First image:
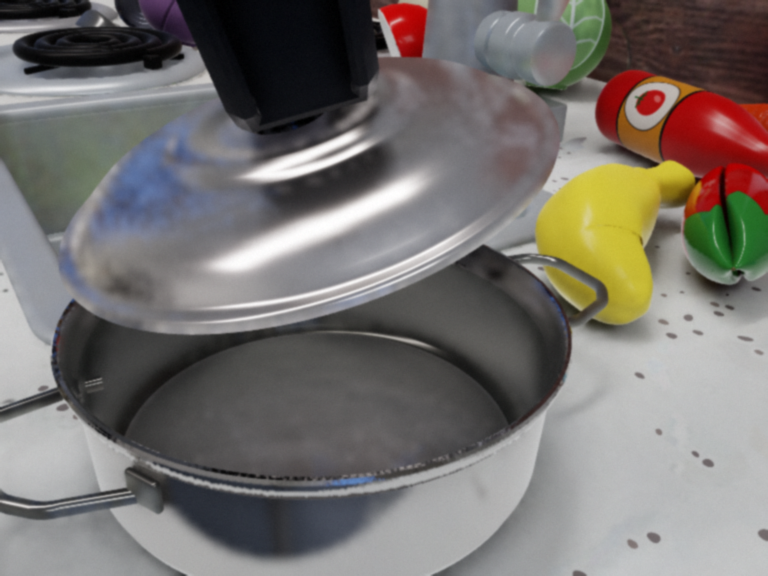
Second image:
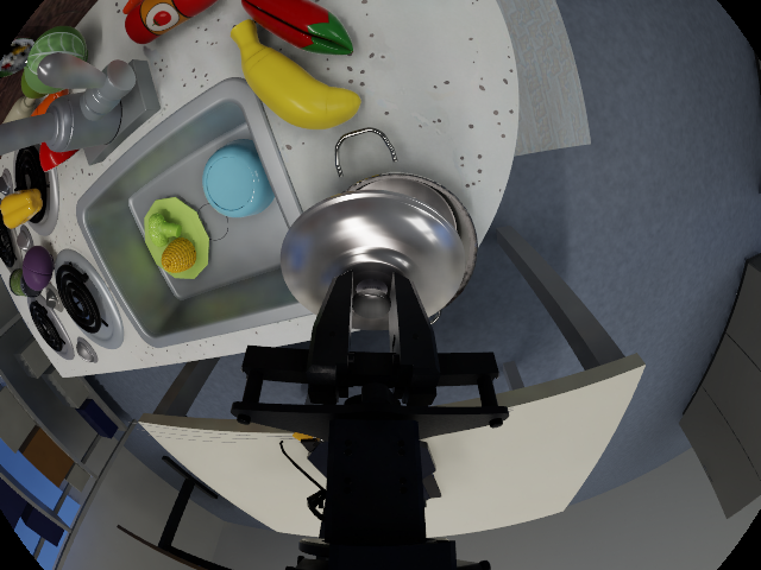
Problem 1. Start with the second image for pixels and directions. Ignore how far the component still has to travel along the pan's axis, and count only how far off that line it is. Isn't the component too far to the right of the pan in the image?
No
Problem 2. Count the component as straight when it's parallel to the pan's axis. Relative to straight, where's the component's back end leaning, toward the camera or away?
It's leaning away from the camera.
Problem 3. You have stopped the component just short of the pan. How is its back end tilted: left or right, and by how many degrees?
Right, 3.7°
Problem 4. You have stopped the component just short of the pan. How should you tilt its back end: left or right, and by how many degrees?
Left, 3.7°
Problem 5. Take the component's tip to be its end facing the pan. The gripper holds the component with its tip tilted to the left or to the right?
The tip is tilted to the left.
